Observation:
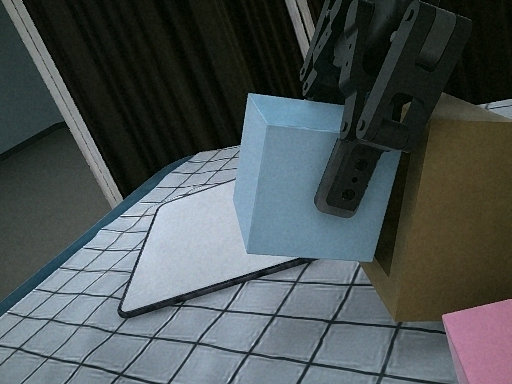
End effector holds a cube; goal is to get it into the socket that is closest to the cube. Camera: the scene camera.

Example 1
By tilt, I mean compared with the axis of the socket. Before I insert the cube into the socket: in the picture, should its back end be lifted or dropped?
Dropped
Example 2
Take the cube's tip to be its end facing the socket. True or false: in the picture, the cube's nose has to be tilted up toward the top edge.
True
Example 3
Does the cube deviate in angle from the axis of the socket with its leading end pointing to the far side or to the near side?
far side
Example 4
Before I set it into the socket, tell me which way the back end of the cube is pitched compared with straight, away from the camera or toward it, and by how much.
Toward the camera by 4°
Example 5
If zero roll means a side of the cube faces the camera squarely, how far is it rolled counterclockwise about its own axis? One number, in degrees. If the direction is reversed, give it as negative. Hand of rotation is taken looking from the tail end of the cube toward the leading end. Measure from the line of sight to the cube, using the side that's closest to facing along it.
-19
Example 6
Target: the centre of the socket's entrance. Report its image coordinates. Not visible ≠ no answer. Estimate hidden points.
(376, 187)
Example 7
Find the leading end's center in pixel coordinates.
(366, 179)
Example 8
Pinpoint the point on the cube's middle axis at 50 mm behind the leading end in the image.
(283, 172)
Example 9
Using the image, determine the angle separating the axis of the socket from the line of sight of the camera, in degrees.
70 degrees
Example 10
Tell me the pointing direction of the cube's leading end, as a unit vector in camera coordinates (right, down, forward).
[0.98, 0.08, 0.19]
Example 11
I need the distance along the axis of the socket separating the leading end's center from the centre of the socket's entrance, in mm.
5.5 mm
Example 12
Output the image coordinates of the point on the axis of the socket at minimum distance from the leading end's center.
(367, 187)
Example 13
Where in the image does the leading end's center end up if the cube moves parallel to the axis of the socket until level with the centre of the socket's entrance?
(375, 180)
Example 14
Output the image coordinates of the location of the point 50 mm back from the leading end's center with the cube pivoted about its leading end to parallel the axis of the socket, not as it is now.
(282, 178)
